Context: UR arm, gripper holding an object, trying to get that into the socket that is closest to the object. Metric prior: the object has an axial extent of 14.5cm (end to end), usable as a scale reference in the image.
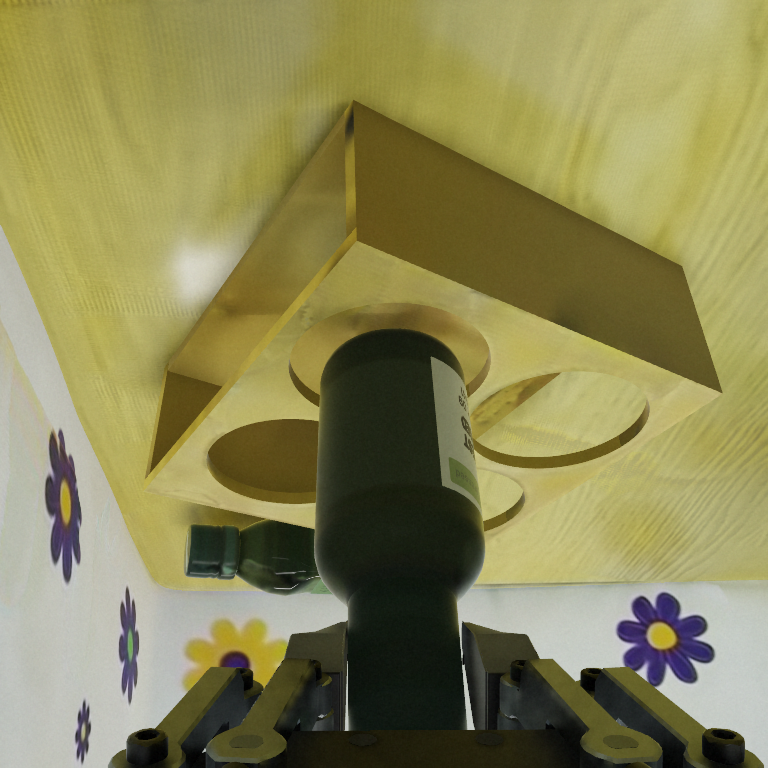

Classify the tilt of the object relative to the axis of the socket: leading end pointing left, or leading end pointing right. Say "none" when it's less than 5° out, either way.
none

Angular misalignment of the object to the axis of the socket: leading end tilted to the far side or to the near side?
far side

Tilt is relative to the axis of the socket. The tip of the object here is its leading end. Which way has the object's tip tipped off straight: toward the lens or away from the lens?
Away from the lens, by 9°.

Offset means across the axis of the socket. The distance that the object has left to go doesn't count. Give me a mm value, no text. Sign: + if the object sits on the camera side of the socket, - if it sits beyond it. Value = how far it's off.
7.3

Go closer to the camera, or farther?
Farther.

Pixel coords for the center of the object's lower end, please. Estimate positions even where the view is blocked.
[392, 373]

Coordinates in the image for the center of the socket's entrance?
[390, 368]

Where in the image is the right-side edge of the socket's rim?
[491, 363]

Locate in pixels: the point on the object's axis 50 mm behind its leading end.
[397, 496]

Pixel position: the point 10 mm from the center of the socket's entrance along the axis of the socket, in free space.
[391, 392]

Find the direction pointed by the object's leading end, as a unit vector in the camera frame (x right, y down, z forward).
[-0.02, -0.72, 0.69]

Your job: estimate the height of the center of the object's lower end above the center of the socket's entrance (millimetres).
7.4 mm

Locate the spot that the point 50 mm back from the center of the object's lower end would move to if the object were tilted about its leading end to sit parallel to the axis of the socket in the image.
[399, 510]

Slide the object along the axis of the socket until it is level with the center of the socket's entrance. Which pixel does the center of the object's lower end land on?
[391, 355]
